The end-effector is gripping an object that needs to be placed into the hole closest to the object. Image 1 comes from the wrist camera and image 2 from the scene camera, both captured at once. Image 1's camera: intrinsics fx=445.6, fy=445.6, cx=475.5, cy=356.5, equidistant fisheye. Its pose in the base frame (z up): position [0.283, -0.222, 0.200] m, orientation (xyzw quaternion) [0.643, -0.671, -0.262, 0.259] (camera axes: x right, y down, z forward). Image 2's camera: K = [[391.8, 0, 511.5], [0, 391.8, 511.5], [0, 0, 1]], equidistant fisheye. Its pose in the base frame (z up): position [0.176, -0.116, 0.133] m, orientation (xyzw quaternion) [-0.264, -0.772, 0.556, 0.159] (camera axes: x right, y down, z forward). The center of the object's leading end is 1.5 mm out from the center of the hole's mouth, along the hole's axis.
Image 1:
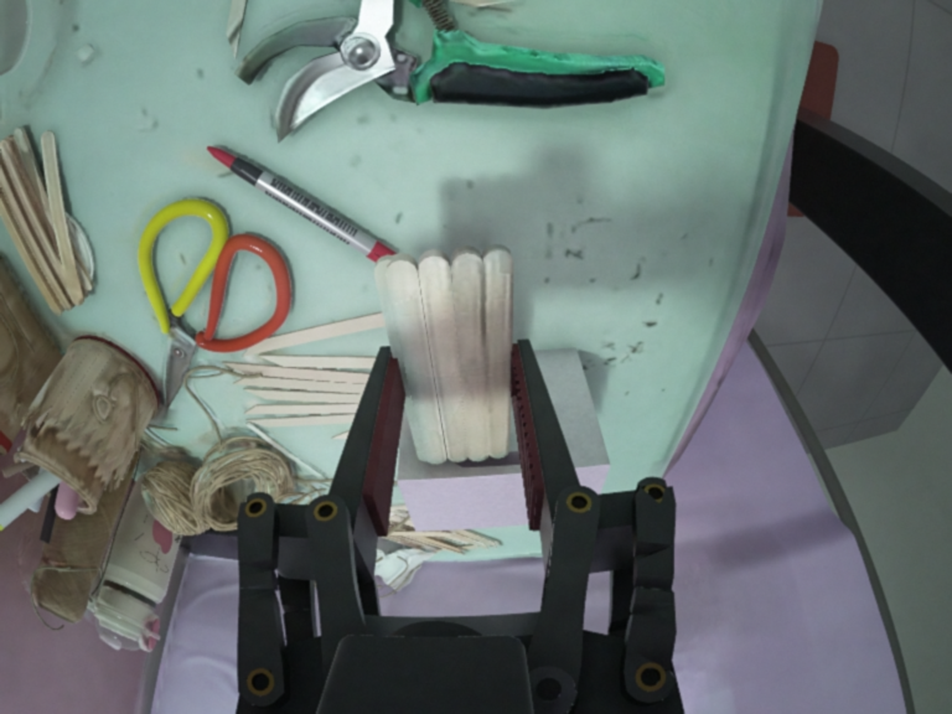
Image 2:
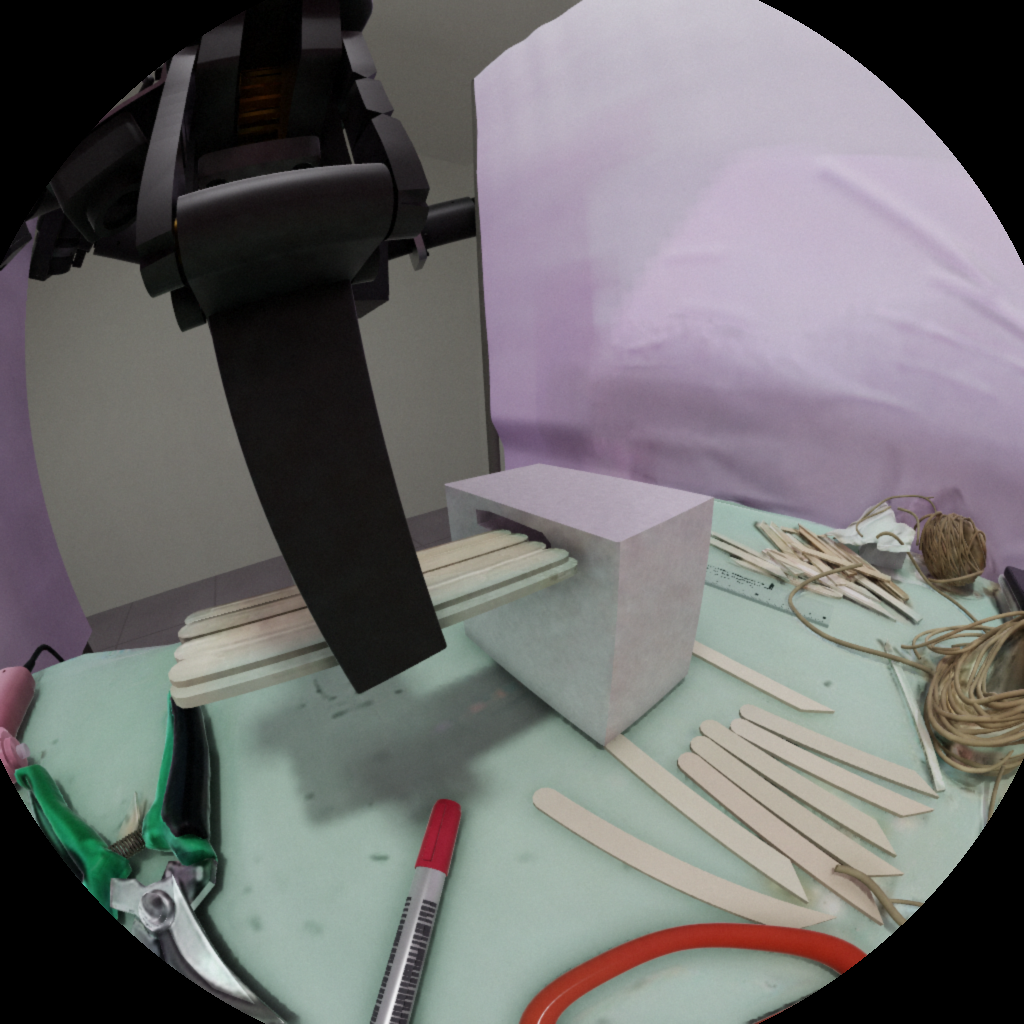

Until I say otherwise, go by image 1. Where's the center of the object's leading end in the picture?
[464, 458]

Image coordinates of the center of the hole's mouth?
[503, 459]

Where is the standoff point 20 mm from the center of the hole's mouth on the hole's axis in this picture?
[503, 434]

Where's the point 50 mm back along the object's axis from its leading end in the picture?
[456, 391]

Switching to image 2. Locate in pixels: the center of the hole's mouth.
[509, 528]

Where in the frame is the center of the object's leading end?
[538, 545]

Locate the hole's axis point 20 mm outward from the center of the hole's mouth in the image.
[462, 543]

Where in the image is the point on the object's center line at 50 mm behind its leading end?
[397, 591]

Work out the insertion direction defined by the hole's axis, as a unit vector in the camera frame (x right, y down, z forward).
[0.81, -0.23, 0.54]

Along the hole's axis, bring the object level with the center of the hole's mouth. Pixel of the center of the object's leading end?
[541, 544]

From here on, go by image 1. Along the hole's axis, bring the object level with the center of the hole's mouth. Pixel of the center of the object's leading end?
[464, 460]

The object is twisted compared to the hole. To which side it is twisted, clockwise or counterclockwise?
Counterclockwise

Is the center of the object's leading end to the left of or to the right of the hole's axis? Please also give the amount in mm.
left, 18.9 mm

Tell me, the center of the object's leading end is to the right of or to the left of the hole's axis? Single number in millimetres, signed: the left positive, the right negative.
18.9

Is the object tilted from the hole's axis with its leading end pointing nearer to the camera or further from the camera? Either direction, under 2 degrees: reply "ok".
ok

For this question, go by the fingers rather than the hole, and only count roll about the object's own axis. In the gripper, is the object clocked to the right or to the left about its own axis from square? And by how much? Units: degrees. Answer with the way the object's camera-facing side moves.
right, 3 degrees

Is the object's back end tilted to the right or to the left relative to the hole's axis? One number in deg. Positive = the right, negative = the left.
0

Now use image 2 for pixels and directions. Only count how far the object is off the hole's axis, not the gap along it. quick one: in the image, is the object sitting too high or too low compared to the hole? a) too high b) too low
b

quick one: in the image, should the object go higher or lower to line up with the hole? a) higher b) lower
a
